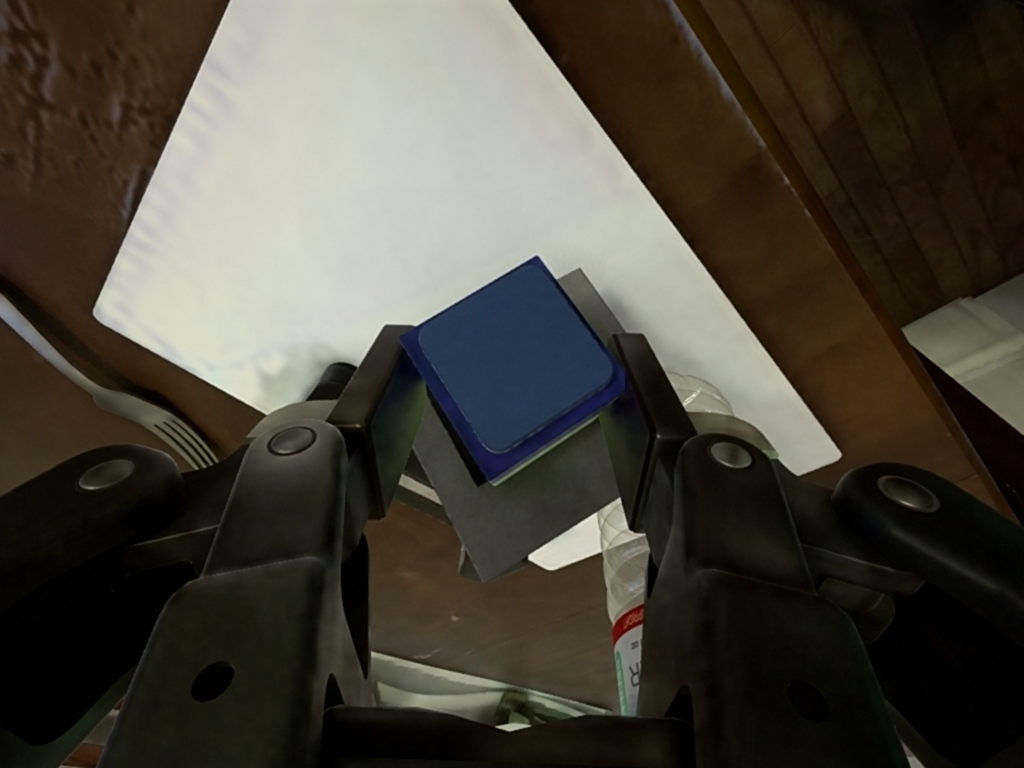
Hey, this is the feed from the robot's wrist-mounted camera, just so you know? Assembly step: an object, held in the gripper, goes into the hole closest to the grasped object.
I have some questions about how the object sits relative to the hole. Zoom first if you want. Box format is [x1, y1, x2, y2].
[350, 290, 660, 600]
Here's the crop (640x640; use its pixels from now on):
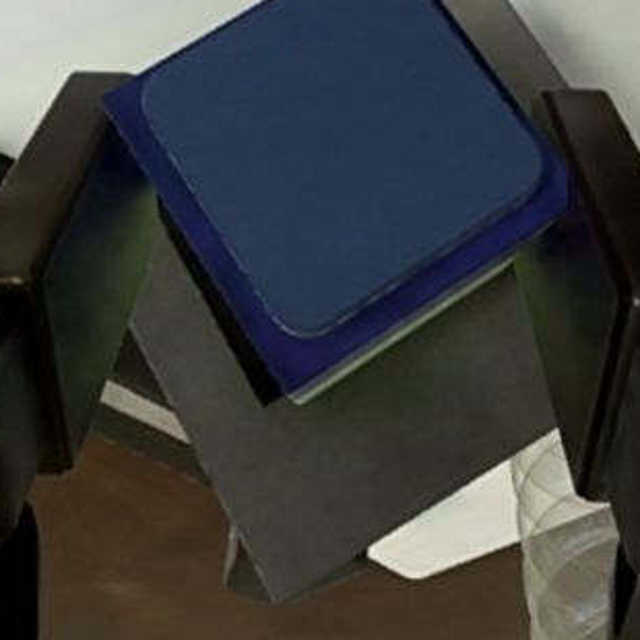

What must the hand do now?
Swing the object's back end 3° toward the top of the picture, pivoting on its leading end. Twist it 3° clockwise, as seen from its back end. Move the object 3.2 mm to the left and 0.6 mm toward the top of the picture. Then guide it straight in.

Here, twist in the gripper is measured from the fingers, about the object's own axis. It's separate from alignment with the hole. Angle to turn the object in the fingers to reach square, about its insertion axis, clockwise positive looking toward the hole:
+35°

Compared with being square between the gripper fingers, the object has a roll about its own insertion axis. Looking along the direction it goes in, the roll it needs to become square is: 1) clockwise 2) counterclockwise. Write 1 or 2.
1

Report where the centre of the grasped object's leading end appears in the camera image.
(335, 233)

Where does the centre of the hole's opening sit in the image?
(310, 231)

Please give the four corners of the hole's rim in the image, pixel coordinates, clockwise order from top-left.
(139, 187), (354, 73), (484, 276), (260, 408)

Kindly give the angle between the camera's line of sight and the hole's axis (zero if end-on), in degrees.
15°

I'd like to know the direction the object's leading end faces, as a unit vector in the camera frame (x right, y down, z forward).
[-0.01, 0.25, 0.97]

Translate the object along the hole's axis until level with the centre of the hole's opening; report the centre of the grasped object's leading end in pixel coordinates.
(334, 235)
